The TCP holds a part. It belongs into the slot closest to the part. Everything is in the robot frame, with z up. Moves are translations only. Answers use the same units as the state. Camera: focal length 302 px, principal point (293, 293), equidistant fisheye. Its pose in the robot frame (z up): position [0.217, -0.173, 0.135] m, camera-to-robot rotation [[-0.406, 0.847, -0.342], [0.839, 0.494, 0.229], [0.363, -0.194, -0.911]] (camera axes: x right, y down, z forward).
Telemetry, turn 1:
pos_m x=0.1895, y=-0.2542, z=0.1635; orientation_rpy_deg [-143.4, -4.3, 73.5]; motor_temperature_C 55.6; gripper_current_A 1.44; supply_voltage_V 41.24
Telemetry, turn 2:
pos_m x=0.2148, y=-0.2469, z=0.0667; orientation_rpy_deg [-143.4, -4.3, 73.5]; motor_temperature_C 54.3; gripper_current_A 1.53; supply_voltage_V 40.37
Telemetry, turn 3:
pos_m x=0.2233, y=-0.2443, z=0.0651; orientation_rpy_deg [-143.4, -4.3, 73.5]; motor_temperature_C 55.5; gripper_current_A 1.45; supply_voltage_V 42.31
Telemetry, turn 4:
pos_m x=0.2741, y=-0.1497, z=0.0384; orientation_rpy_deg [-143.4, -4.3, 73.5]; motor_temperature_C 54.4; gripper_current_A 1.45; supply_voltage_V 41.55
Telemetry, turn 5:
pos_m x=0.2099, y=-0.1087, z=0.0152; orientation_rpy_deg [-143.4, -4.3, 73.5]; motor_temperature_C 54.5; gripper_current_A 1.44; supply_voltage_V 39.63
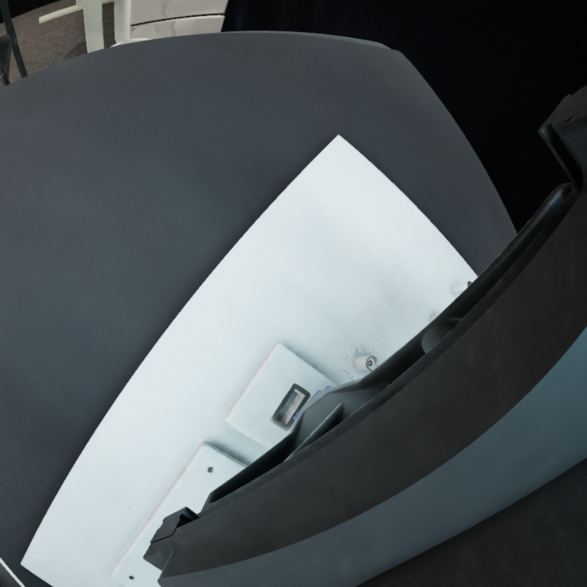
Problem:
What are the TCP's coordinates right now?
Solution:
x=0.2099, y=-0.1087, z=0.0152
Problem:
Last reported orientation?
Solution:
[-143.4, -4.3, 73.5]
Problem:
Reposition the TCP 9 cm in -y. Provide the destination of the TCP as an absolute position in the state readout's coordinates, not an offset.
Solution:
x=0.2099, y=-0.1987, z=0.0152
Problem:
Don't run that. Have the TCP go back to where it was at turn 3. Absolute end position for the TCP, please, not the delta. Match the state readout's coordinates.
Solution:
x=0.2233, y=-0.2443, z=0.0651
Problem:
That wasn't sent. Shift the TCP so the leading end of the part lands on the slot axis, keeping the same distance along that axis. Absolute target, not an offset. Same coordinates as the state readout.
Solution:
x=0.2130, y=-0.1107, z=0.0152
